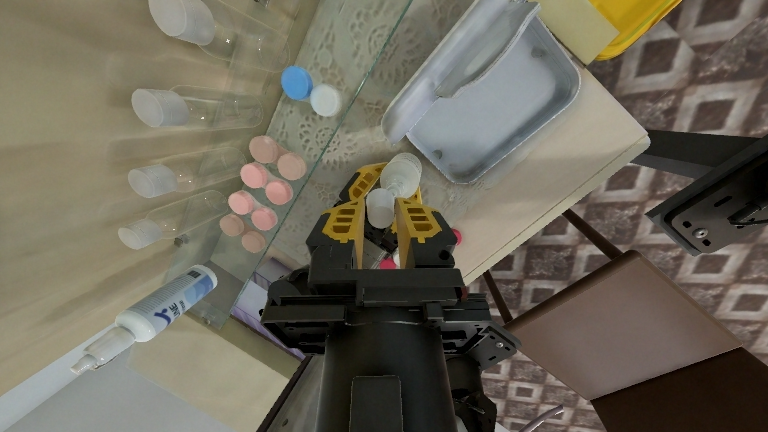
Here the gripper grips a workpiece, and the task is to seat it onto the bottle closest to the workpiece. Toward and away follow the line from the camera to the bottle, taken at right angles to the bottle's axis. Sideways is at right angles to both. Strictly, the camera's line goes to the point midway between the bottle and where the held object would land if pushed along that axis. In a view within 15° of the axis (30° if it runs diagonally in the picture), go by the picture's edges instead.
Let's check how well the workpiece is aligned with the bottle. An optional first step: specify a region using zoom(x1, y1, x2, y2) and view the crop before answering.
zoom(330, 150, 430, 250)
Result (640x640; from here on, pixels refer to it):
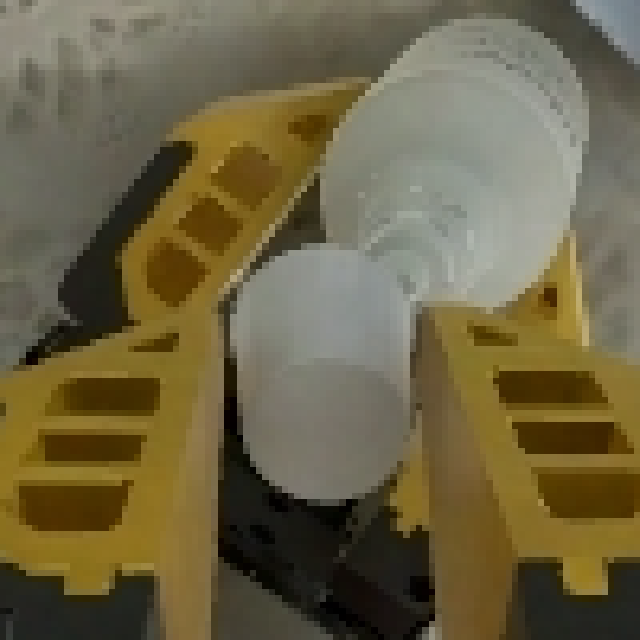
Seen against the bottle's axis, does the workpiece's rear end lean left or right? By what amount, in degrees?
right, 13°
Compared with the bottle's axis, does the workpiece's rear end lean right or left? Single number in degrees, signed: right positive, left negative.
13
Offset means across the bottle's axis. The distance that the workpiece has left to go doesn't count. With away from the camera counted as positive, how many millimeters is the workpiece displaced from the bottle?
5 mm
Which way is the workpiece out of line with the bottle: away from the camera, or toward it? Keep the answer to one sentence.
It is out of line away from the camera.
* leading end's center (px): (322, 328)
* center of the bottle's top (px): (396, 288)
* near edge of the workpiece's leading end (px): (360, 251)
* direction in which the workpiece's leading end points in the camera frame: [-0.03, -0.48, 0.88]
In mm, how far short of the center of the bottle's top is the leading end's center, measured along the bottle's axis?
Can't tell exactly at this size: about 11 to 33 mm. A closer look would help.
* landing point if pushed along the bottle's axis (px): (340, 295)
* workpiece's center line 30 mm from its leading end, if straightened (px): (272, 415)
